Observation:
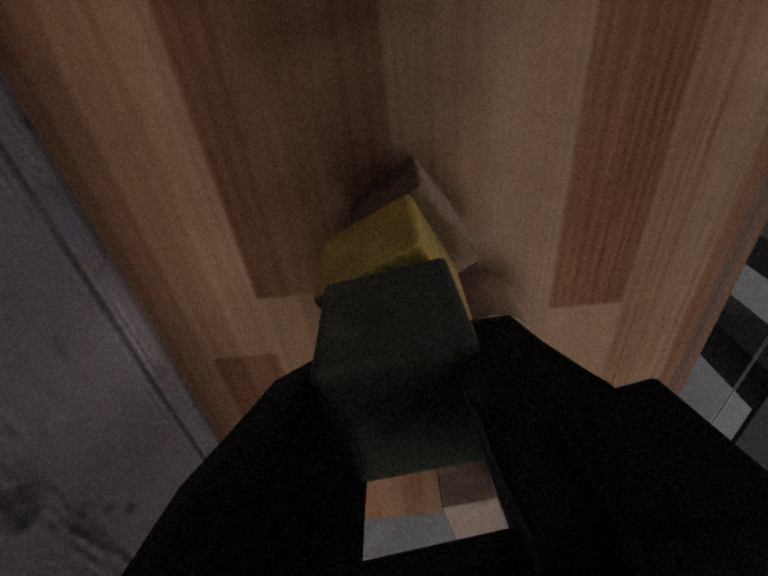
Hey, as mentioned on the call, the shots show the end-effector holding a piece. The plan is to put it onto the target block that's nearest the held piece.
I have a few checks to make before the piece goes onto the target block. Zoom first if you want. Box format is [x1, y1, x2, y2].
[140, 190, 500, 550]
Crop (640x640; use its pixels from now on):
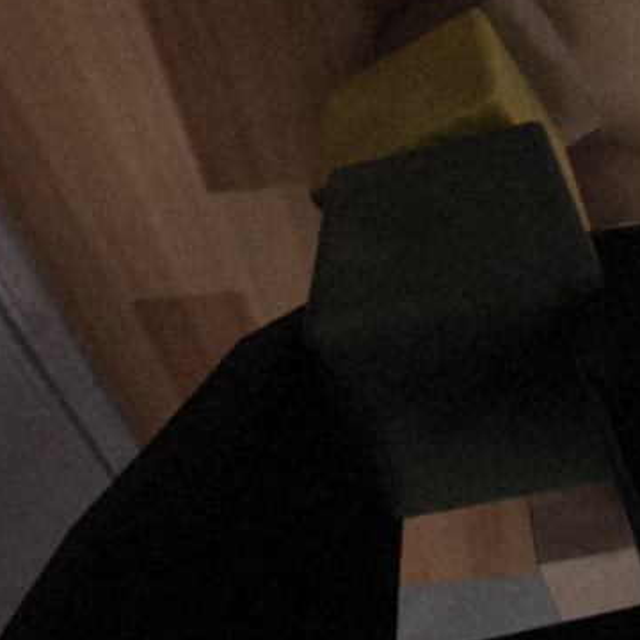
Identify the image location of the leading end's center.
(457, 237)
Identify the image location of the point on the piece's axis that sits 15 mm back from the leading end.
(466, 317)
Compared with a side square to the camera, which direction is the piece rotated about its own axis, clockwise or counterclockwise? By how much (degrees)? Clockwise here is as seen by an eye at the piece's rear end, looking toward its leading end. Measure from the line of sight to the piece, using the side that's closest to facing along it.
7 deg counterclockwise
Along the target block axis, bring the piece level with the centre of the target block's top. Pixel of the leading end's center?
(456, 224)
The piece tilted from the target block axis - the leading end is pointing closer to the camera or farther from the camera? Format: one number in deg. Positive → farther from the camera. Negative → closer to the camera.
5
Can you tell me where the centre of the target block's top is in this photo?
(456, 224)
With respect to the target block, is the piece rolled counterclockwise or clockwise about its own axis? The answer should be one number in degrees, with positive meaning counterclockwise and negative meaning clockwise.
-19
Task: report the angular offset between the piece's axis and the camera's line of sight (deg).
35
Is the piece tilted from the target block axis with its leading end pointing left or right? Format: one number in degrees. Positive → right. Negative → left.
-1
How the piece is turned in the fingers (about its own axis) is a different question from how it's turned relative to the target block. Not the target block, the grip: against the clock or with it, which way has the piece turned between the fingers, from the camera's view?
with
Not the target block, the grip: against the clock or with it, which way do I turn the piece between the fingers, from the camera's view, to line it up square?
against
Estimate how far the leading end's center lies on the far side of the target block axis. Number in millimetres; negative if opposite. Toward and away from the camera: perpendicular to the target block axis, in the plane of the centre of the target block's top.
0.1
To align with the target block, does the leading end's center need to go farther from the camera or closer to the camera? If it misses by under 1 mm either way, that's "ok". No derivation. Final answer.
ok
